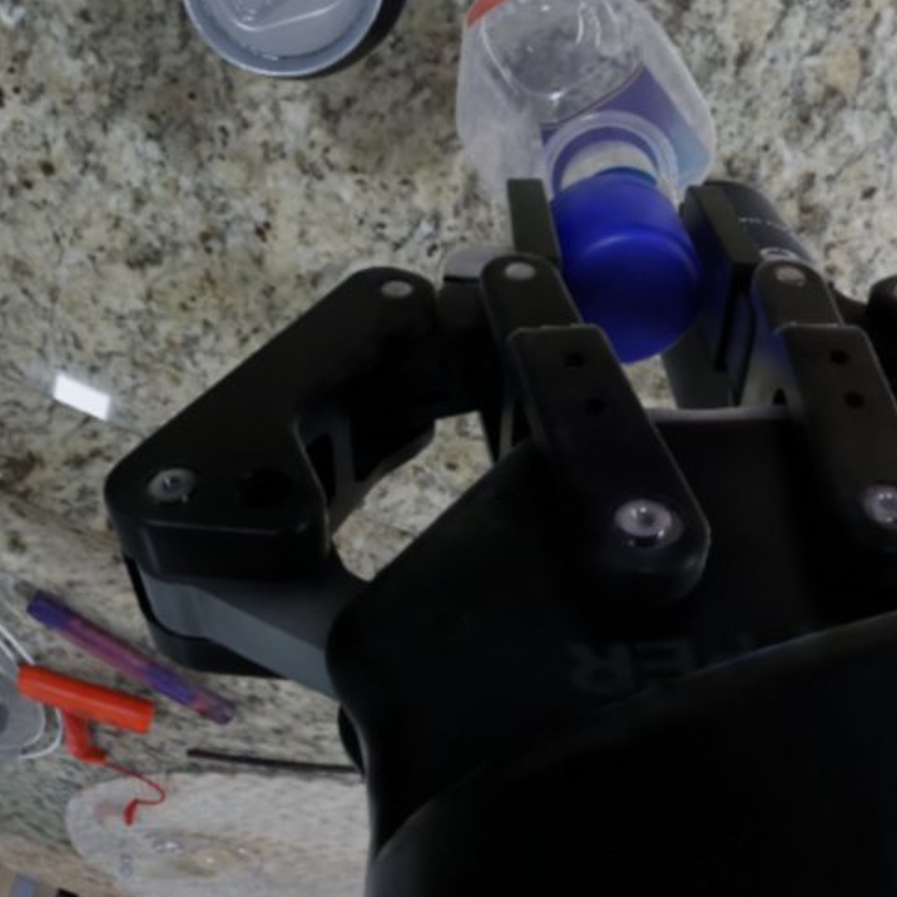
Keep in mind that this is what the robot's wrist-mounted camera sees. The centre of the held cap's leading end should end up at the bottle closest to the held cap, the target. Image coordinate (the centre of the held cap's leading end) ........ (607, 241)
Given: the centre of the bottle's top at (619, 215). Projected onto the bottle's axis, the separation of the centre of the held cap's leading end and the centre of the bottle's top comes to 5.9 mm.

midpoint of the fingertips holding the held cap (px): (606, 224)
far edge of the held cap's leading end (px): (627, 301)
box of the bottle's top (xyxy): [559, 158, 678, 268]
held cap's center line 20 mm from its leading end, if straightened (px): (622, 291)
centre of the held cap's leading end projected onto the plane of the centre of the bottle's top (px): (603, 229)
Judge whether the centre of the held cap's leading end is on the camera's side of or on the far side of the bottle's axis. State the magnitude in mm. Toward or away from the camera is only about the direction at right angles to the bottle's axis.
far side, 1.9 mm
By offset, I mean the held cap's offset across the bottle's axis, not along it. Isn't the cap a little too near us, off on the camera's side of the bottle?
No
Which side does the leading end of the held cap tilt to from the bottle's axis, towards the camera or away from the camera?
towards
